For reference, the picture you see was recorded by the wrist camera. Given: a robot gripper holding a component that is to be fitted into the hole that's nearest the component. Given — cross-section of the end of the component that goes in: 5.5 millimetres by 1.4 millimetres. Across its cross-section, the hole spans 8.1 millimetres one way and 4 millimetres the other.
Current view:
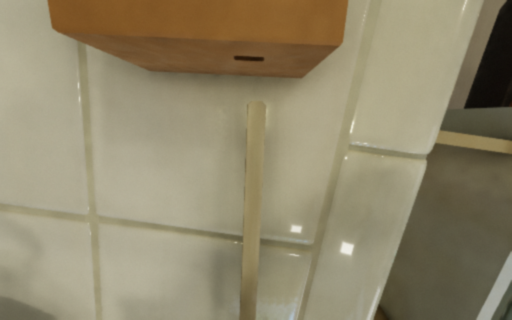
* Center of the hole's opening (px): (249, 58)
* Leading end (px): (256, 101)
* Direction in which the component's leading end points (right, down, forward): [0.05, -0.99, -0.14]
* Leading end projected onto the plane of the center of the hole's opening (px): (258, 59)

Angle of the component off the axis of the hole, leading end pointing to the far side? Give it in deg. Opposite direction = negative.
5.0

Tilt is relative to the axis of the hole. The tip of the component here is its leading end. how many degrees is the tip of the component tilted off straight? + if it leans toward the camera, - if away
-5.0°

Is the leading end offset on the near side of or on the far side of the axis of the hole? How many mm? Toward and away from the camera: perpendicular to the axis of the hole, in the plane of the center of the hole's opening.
Far side, 0.1 mm

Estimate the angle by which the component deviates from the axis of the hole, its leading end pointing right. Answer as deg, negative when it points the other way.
0.5

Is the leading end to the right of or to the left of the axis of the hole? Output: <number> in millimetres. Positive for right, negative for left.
2.6

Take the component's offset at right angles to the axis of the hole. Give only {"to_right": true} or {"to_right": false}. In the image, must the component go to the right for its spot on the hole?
{"to_right": false}
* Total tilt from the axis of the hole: 5.1°
